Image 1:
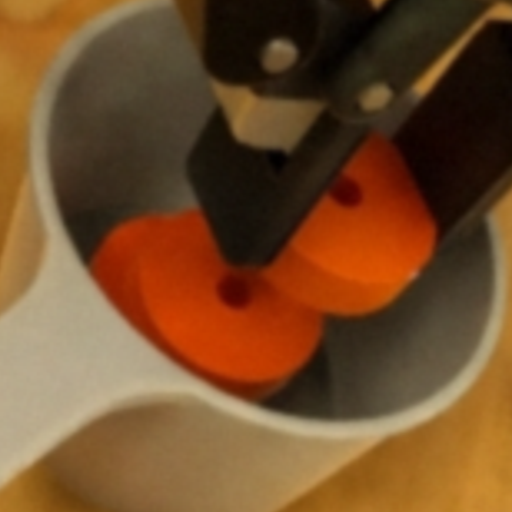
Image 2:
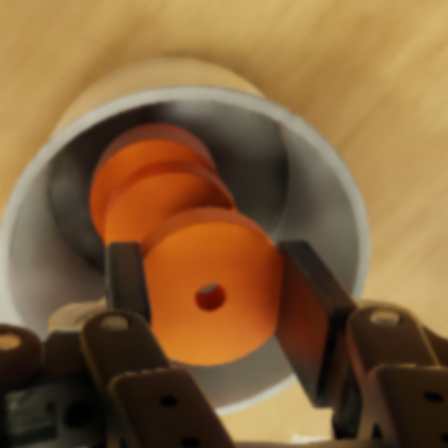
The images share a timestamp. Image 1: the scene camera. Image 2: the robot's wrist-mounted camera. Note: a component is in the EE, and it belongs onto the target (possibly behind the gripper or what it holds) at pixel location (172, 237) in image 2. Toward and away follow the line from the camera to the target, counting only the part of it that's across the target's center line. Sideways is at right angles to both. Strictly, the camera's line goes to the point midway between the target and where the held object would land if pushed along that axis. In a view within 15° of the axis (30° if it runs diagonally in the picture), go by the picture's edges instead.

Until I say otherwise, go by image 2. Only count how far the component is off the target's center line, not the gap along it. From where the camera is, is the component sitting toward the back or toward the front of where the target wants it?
back
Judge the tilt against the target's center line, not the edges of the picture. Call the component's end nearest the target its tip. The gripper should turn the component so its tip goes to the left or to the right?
So the tip goes to the right.
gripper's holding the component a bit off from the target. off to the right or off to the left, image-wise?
to the right
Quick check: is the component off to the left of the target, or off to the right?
It's off to the right.
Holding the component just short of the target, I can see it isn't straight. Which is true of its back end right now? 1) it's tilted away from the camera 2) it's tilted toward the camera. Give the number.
2
